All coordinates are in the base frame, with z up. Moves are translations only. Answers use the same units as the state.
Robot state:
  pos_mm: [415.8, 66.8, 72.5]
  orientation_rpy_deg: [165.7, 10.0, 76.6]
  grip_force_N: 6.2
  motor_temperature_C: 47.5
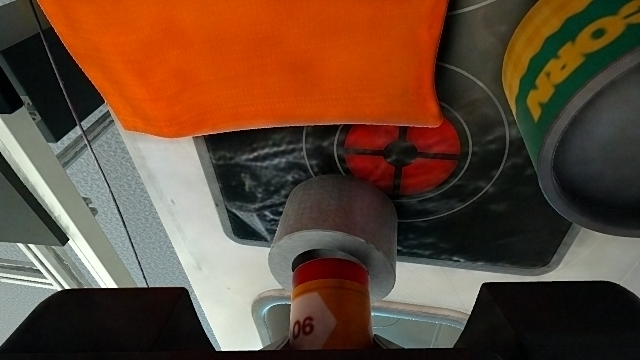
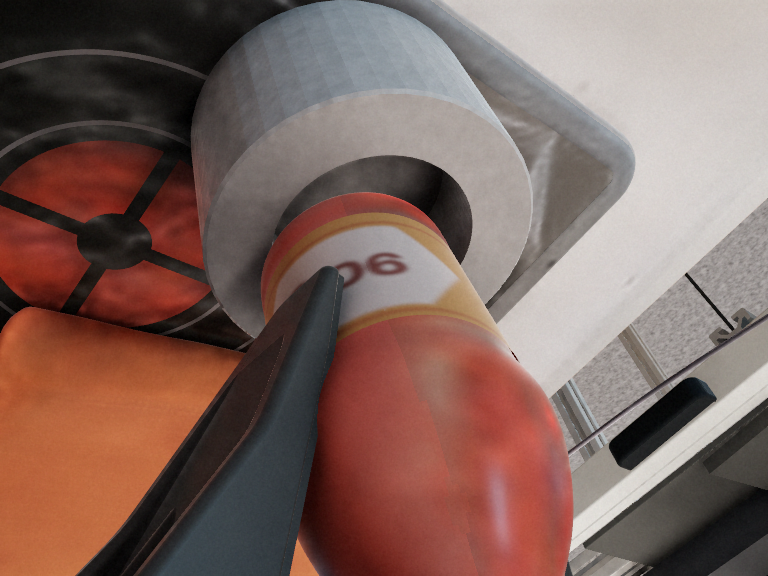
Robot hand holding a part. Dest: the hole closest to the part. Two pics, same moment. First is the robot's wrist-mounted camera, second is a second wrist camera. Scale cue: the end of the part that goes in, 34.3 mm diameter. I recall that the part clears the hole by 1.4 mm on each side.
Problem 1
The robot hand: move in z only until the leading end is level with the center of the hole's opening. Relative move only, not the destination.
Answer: [0.0, 0.0, -3.7]
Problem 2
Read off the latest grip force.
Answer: 6.2 N
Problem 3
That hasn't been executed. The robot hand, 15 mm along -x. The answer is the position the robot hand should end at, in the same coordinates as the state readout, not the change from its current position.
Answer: [400.8, 66.8, 72.5]
